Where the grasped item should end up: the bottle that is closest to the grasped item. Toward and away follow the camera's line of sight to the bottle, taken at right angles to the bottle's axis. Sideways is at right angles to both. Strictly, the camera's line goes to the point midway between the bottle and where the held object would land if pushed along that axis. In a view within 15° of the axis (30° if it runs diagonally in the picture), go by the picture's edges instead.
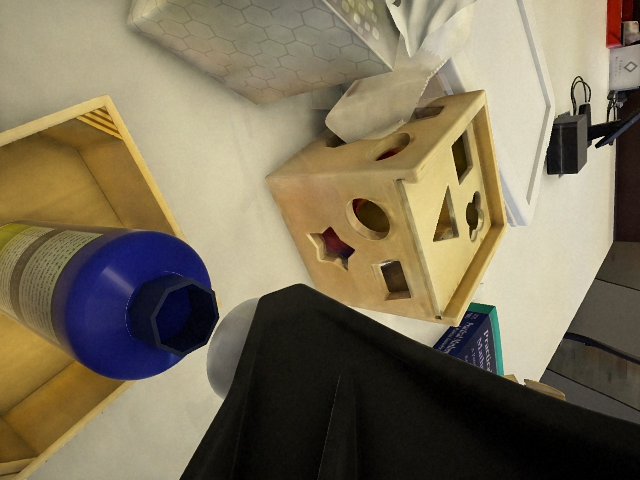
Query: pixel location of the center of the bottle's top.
(187, 317)
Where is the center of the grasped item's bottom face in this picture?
(252, 349)
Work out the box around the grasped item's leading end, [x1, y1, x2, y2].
[205, 296, 291, 402]
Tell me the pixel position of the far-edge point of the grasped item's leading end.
(286, 360)
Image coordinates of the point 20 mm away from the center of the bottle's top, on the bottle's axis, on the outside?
(228, 330)
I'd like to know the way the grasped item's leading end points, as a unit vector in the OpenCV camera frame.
[-0.72, -0.11, 0.68]
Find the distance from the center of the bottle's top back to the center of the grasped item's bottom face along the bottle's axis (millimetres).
25 mm
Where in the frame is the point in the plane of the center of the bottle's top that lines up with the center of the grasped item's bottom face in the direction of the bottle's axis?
(199, 331)
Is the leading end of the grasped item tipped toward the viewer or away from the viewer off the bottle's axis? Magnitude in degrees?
away, 1°
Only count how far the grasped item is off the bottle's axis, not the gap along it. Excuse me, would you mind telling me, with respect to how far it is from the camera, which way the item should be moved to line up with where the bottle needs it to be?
Nearer the camera
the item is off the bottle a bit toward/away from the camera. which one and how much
away, 6 mm
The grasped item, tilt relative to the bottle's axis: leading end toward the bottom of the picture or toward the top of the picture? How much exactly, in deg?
up, 4°
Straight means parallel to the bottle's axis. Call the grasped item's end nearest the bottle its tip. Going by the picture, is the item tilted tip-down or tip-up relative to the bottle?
tip-up
